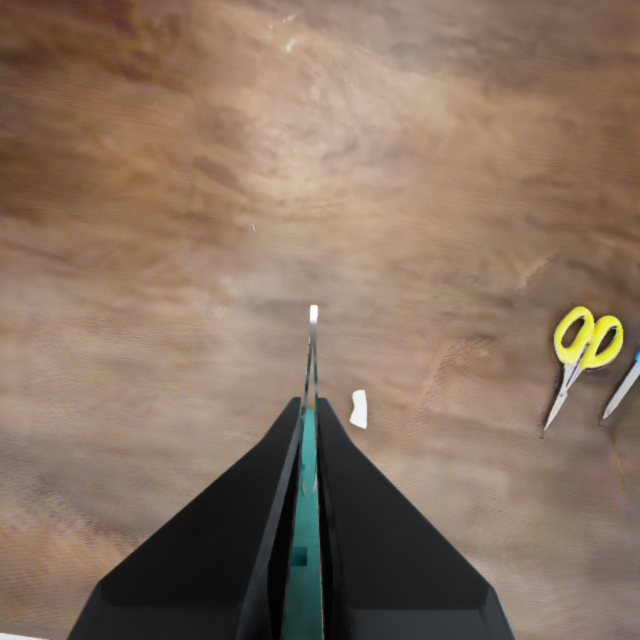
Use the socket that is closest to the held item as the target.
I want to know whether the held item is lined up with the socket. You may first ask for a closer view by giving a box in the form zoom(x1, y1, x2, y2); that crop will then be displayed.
zoom(210, 400, 440, 630)
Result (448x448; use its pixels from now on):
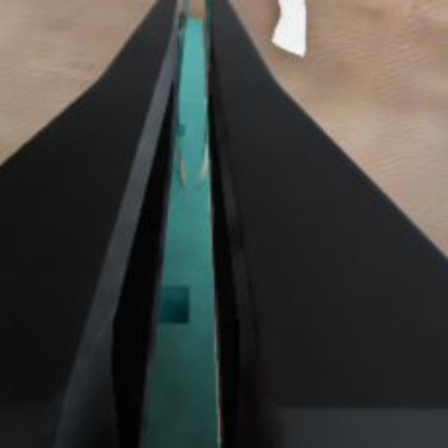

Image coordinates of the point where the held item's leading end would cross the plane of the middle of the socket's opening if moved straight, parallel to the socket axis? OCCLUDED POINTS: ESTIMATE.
[185, 296]

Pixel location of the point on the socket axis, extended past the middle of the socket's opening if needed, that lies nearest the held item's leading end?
[170, 188]

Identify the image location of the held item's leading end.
[190, 182]

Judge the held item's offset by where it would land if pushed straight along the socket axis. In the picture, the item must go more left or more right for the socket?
More left

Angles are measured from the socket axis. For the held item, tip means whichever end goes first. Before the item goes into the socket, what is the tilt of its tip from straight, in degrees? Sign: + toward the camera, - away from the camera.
-11.3°

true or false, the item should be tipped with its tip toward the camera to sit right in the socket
true

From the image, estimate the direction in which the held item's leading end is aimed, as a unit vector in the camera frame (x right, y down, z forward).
[-0.04, 0.91, 0.41]

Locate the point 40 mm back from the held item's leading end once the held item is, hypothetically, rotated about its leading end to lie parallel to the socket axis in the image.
[198, 5]

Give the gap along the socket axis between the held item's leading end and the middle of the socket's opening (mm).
29.2 mm

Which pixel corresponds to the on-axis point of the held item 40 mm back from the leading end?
[194, 30]

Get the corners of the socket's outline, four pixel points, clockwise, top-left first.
[143, 285], [189, 285], [189, 323], [140, 324]

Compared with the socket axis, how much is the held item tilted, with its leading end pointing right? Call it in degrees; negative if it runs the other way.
0.8

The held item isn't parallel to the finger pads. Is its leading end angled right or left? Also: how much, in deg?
left, 1.1°

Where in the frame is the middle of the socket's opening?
[166, 304]

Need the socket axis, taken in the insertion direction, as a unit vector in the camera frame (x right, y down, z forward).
[-0.05, 0.97, 0.22]
